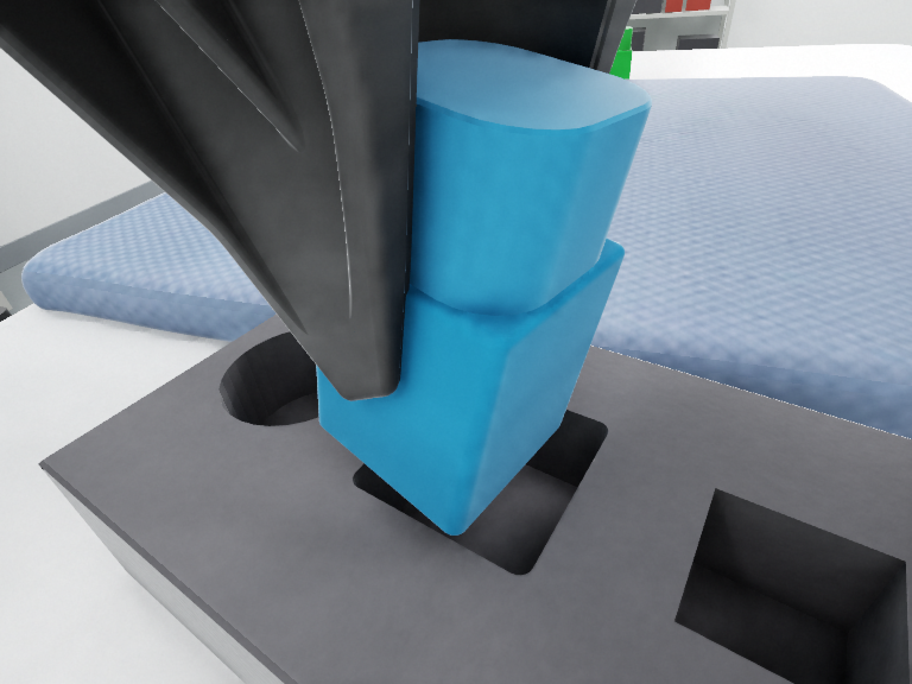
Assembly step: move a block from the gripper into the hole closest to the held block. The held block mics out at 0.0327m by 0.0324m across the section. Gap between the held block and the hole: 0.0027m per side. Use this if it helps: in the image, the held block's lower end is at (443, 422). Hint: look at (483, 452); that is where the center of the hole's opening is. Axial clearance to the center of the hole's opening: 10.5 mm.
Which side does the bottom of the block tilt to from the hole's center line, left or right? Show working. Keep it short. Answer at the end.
Bottom at (443, 422)
50 mm back along its center line: (490, 151)
If it were straight, that would be at (411, 136)
The difference has a component of 77.2 px right
At about 8.21 px/mm, that's 77.2 / 8.21 = 9.4 mm
Its tail end leans asin(9.4 / 50) = 11° that way, so its bottom points left
Answer: Left
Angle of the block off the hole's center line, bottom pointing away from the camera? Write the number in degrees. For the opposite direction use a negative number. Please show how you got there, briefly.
If it were straight, the block would be seen about 45° from end-on
It's seen about 40° from end-on
Its tail end leans 45 - 40 = 5° towards the camera, so its bottom points away from the camera
Answer: 5
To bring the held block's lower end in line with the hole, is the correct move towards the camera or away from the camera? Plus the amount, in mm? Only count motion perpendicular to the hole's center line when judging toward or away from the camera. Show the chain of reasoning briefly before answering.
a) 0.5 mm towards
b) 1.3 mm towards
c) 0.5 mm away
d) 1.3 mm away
Bottom at (443, 422), hole at (483, 452)
Gap along the axis ≈ 10.5 mm
Pushed straight in, it lands at (448, 460)
Its miss has a component of 5.1 px towards the camera
Scale that way ≈ 3.93 px/mm
Offset = 5.1 / 3.93 = 1.3 mm
Answer: d
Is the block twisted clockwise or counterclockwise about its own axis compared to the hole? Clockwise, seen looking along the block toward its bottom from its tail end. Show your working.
Across its bottom, its midline runs from (381, 375) to (516, 475)
Matched to the hole, that would run from (375, 380) to (521, 469)
So it's rolled about 6° clockwise
Answer: Clockwise
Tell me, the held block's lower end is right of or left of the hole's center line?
Left
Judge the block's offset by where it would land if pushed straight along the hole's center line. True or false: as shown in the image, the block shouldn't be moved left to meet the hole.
True
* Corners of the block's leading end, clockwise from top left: (314, 421), (436, 338), (564, 422), (455, 542)
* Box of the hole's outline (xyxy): [346, 369, 612, 581]
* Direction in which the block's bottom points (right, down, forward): [-0.13, 0.74, 0.66]
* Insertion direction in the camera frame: [0.07, 0.81, 0.59]
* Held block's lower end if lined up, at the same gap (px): (481, 413)
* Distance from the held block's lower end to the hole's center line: 7.2 mm
